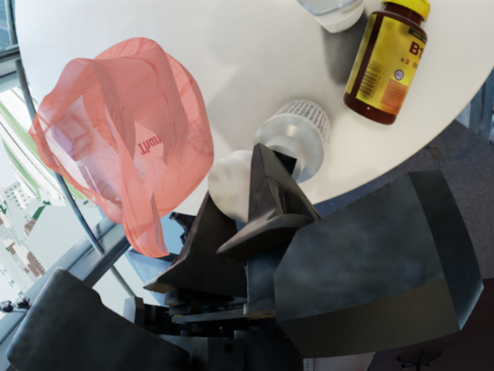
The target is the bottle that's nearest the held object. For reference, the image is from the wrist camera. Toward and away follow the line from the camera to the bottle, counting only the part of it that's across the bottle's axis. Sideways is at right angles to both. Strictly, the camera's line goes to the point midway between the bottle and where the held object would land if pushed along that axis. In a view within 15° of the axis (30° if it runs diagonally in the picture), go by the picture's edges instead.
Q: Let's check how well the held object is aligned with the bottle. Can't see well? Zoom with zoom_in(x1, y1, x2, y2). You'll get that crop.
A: zoom_in(210, 110, 360, 260)
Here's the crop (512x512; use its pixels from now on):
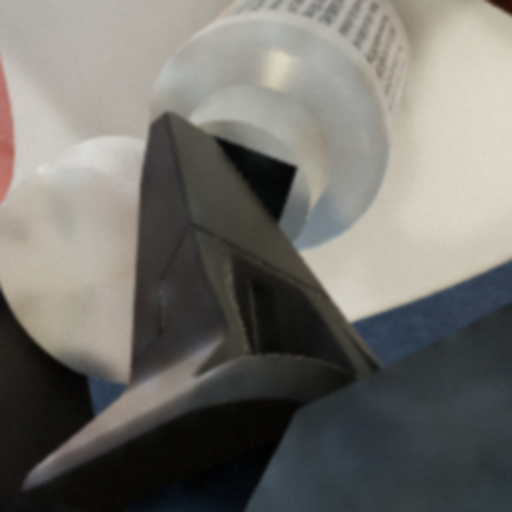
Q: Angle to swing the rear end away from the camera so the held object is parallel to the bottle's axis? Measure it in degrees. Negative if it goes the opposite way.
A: 0.9
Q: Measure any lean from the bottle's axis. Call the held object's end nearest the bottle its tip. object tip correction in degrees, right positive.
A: -6.5
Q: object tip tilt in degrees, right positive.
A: 6.5
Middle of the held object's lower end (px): [131, 244]
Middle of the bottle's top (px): [233, 193]
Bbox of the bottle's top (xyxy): [160, 120, 309, 261]
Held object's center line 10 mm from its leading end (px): [104, 269]
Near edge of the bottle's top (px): [274, 134]
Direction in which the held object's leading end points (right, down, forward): [0.45, -0.42, 0.78]
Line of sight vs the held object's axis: 37.6°
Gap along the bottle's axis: 27 mm
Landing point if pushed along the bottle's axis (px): [181, 177]
